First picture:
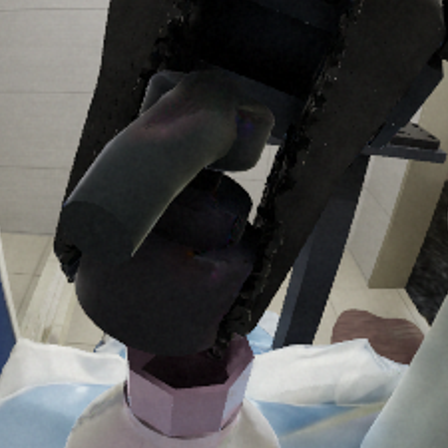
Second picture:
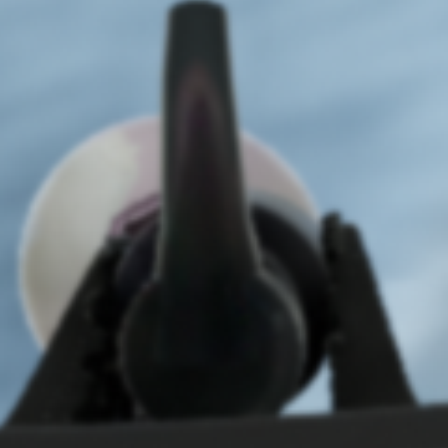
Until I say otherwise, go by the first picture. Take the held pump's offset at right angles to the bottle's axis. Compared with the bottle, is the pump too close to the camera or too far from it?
Too far
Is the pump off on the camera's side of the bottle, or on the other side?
the other side
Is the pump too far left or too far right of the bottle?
left
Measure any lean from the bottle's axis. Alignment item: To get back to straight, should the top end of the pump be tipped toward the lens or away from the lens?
The top end should be tipped 2° toward the lens.
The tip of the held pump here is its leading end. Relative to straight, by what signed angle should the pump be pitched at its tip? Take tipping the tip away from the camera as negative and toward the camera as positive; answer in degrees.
-2°
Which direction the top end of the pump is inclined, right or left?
It is inclined to the right.
